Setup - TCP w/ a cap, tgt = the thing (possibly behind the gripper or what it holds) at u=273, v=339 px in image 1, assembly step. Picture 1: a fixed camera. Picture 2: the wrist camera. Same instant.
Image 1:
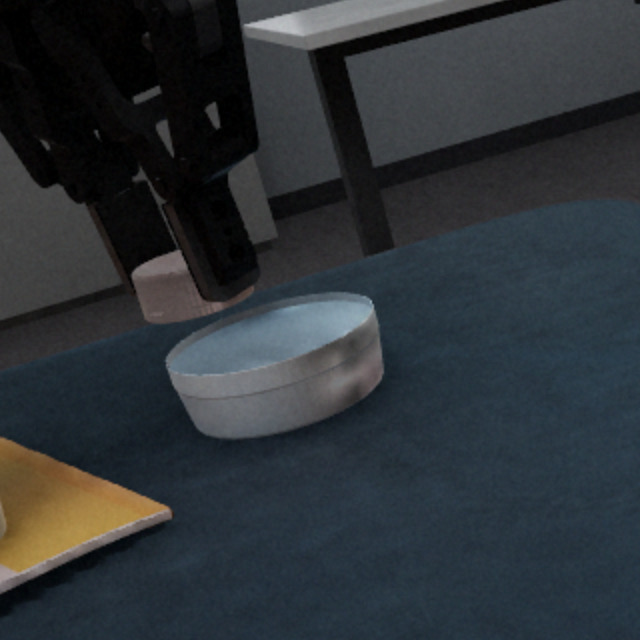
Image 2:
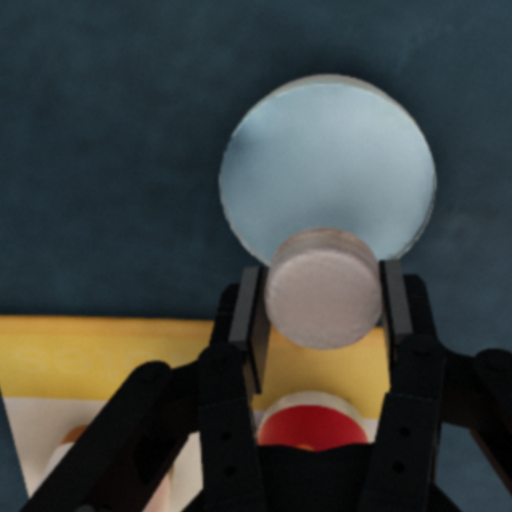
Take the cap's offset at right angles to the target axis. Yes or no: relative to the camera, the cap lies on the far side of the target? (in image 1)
No

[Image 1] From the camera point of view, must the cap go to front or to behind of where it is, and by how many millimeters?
To behind, 10.9 mm

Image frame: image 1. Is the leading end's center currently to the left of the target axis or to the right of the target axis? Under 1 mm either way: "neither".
Left

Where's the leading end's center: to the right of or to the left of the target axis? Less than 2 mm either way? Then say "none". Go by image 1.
Left
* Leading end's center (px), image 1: [200, 303]
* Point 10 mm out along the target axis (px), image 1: [265, 315]
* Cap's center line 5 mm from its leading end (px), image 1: [196, 290]
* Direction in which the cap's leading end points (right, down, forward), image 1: [0.20, 0.92, 0.34]
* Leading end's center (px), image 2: [324, 276]
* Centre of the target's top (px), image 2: [326, 187]
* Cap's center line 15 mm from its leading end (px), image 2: [323, 300]
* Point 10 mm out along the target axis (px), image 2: [325, 198]
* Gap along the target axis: 23.8 mm
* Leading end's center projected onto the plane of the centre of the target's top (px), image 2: [324, 243]
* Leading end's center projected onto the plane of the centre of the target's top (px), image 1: [220, 364]
